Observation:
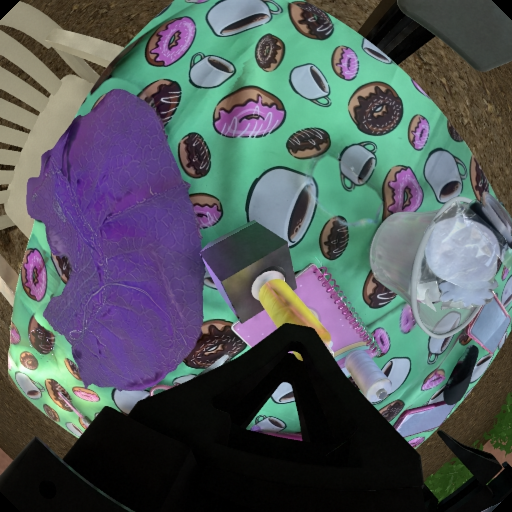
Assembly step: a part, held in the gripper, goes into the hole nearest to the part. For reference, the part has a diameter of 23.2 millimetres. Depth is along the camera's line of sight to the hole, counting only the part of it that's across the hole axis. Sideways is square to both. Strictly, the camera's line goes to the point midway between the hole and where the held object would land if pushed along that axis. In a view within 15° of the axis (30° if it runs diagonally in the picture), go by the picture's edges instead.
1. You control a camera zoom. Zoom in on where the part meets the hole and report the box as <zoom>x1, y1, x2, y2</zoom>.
<zoom>210, 230, 330, 350</zoom>
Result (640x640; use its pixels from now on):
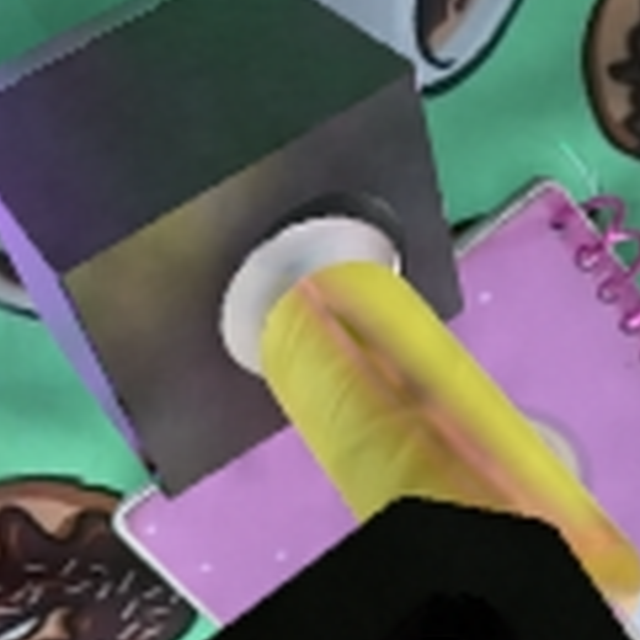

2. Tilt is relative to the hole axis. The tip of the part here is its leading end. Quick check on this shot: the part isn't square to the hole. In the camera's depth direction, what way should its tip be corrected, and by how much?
Toward the camera, 5.8°

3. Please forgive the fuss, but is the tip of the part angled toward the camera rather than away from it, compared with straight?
No

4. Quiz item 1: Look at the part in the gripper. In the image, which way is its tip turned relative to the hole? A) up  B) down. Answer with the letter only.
A

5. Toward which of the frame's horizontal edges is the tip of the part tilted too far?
Toward the top edge

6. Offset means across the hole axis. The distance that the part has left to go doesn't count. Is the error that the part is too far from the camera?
No

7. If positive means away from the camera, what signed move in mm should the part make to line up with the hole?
+6.1 mm
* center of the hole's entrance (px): (318, 288)
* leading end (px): (310, 298)
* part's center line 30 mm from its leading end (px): (429, 456)
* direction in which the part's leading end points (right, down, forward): [-0.36, -0.44, 0.82]
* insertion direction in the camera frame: [-0.49, -0.43, 0.76]
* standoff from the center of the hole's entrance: 5.8 mm
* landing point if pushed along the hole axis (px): (285, 273)
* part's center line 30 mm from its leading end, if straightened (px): (464, 447)
